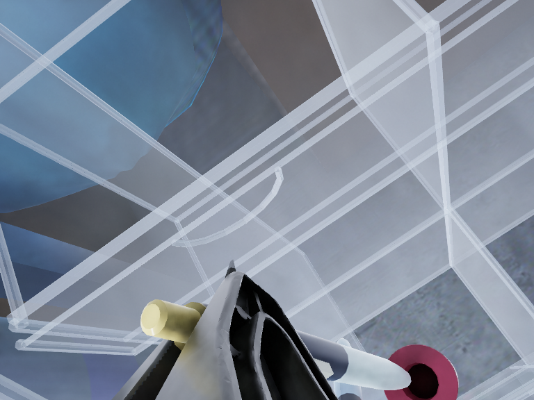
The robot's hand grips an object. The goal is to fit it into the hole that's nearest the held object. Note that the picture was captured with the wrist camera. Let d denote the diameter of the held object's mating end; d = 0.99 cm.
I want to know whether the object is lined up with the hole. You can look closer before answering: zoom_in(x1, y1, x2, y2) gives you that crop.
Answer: zoom_in(350, 300, 450, 400)
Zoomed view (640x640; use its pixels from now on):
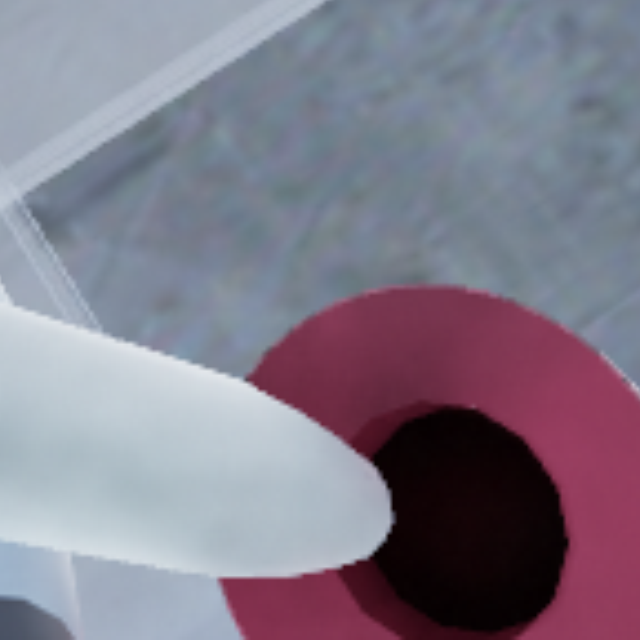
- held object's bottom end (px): (372, 515)
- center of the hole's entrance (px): (443, 525)
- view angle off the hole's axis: 4°
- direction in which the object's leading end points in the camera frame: [0.52, 0.36, 0.78]
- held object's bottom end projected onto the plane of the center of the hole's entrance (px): (372, 514)
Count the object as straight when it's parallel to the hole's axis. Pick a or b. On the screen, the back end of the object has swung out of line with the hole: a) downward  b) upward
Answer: b
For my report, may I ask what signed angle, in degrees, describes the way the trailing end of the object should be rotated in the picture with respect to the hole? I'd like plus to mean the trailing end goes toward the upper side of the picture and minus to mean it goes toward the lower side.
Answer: -5°
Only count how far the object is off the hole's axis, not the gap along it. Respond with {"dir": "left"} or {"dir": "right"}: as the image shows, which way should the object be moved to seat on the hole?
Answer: {"dir": "right"}
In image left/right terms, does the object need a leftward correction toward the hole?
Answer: No
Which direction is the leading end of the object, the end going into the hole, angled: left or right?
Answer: right
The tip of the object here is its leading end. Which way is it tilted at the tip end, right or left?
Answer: right
